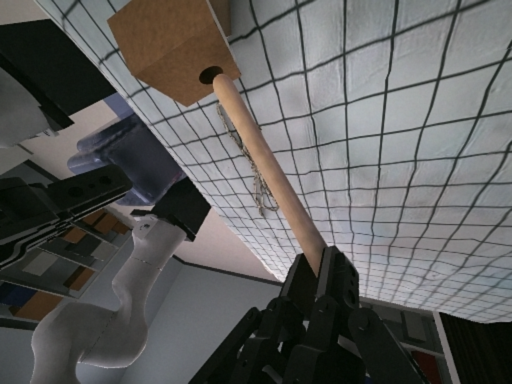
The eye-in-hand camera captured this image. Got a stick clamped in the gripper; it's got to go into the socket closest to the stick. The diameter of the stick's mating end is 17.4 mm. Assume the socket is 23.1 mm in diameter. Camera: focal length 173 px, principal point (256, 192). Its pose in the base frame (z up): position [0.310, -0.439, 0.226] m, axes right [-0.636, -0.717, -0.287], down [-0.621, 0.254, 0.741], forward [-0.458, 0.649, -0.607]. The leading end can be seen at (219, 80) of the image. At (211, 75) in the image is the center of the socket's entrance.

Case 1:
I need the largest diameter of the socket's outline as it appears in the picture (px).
26
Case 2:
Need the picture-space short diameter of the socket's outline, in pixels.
17
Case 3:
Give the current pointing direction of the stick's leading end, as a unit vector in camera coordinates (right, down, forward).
[-0.47, -0.87, 0.12]
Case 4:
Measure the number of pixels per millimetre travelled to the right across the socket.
1.1
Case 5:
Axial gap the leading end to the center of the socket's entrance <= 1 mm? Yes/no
no
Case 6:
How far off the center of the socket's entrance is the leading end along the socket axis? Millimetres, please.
14.8 mm
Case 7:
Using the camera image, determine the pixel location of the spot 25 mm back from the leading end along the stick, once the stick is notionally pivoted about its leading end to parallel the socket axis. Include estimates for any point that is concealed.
(232, 109)
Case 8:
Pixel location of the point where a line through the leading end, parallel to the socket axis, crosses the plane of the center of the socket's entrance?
(212, 63)
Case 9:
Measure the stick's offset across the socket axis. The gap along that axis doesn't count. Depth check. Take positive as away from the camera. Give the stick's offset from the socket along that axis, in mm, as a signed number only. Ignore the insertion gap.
-14.2
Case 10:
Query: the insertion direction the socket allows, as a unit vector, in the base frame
[0.85, 0.00, -0.52]
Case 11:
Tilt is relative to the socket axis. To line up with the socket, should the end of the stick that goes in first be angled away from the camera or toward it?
toward
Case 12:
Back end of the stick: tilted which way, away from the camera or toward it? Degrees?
Toward the camera, 11°
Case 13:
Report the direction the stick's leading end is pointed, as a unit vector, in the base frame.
[0.79, 0.19, -0.58]
